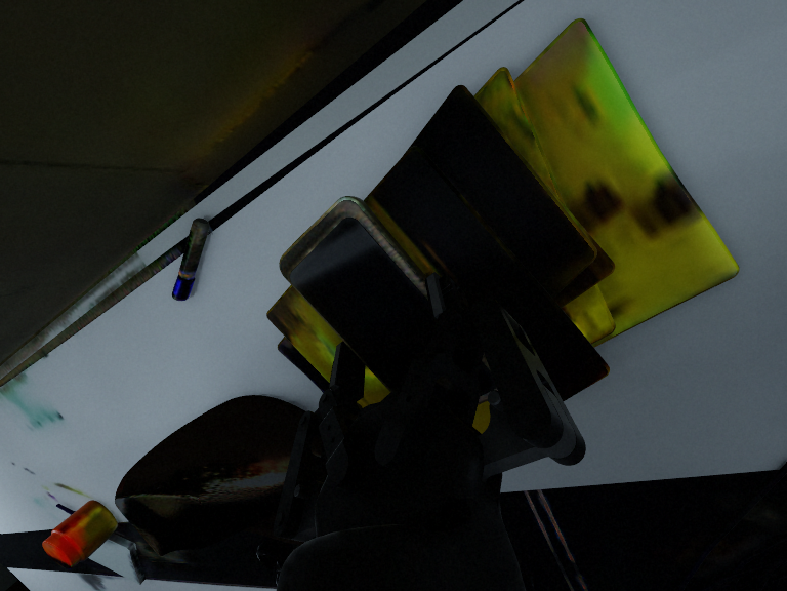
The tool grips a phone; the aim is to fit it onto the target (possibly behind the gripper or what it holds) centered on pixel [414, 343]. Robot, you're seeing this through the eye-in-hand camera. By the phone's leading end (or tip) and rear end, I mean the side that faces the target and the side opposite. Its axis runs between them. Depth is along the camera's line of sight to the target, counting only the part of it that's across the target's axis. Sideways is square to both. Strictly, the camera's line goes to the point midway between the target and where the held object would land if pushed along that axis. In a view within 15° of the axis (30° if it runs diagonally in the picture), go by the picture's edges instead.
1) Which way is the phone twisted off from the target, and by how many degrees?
Clockwise, 3°

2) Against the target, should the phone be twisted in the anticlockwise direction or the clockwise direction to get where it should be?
anticlockwise

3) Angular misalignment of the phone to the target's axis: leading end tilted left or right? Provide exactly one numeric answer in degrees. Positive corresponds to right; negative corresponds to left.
-3

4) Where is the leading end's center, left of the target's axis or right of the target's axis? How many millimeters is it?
left, 20.6 mm

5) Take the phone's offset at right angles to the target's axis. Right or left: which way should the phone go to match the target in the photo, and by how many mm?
Right, 20.6 mm

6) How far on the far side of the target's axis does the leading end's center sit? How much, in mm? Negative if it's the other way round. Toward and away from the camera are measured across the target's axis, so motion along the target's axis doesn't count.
-13.3

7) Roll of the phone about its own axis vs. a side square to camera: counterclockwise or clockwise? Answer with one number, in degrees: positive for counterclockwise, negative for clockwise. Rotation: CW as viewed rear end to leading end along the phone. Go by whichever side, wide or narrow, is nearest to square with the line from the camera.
-24

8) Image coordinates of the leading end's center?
(394, 318)

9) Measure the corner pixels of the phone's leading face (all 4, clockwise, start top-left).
(352, 186), (512, 377), (425, 419), (281, 262)

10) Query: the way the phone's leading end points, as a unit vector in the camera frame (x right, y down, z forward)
[0.23, -0.36, 0.90]

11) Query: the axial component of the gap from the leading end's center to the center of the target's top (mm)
5.9 mm

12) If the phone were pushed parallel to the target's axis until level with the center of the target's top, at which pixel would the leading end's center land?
(396, 315)
